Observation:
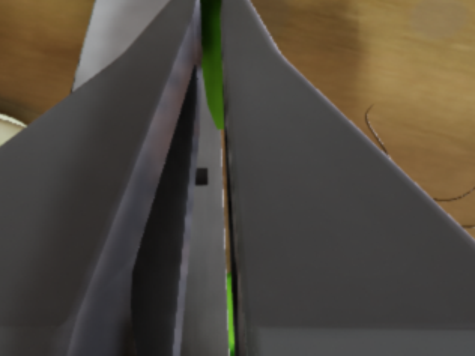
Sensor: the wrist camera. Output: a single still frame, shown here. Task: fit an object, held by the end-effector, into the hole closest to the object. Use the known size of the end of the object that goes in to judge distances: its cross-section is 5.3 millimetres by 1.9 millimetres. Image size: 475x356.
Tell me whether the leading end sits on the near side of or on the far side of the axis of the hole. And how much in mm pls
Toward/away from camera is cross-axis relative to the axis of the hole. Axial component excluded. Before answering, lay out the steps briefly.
Leading end at [222, 125], hole at [190, 176]
Gap along the axis ≈ 12.4 mm
Pushed straight in, it lands at [222, 167]
Its miss has a component of 8.5 px to the far side
Scale that way ≈ 4.08 px/mm
Offset = 8.5 / 4.08 = 2.1 mm
Answer: 2.1 mm to the far side

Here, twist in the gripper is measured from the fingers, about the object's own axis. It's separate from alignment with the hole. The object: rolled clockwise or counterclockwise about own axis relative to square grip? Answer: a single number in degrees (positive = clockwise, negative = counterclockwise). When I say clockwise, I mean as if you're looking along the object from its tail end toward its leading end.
-2

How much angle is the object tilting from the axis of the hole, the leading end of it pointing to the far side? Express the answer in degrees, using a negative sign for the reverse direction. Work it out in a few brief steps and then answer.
Leading end at [222, 125]
30 mm back along its center line: [208, 11]
If it were straight, that would be at [223, 9]
The difference has a component of 1.2 px to the near side
At about 3.34 px/mm, that's 1.2 / 3.34 = 0.4 mm
Its tail end leans asin(0.4 / 30) = 1° that way, so its leading end points to the far side
Answer: 1

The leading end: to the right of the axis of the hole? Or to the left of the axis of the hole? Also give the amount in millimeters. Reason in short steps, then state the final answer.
Leading end at [222, 125], hole at [190, 176]
Gap along the axis ≈ 12.4 mm
Pushed straight in, it lands at [222, 167]
Its miss has a component of 31.9 px right
Scale that way ≈ 4.62 px/mm
Offset = 31.9 / 4.62 = 6.9 mm
Answer: 6.9 mm right

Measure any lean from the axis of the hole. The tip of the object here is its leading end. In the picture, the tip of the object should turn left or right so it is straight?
left

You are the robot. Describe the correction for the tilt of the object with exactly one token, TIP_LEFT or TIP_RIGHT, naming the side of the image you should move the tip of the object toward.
TIP_LEFT

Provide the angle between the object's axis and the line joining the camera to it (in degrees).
42
